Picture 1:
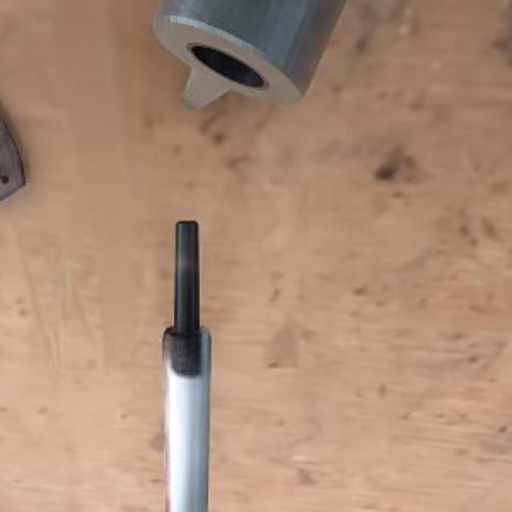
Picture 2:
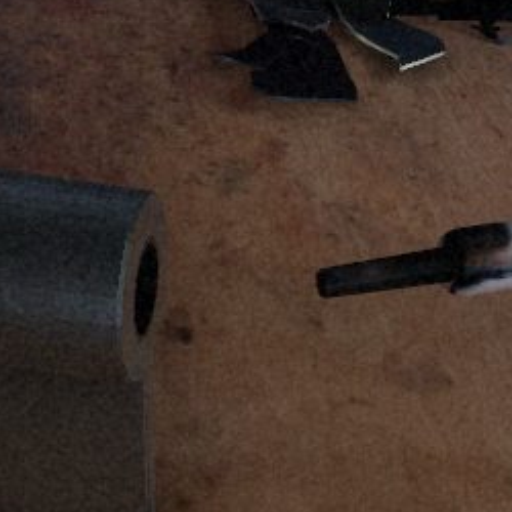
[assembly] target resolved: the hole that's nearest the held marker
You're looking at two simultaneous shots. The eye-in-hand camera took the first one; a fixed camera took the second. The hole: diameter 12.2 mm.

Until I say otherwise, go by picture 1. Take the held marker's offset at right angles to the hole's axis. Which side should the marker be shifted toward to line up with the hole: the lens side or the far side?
the far side

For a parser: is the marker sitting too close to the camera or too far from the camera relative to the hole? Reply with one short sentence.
It is too close to the camera.

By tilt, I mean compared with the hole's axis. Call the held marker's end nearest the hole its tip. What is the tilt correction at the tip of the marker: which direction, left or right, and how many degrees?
Right, 22.9°

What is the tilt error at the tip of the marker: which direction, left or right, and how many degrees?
Left, 22.9°

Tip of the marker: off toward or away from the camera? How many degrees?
Away, 2.7°

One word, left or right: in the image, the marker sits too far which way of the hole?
right

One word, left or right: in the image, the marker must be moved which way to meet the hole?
left

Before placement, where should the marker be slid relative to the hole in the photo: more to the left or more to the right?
It should be slid more to the left.
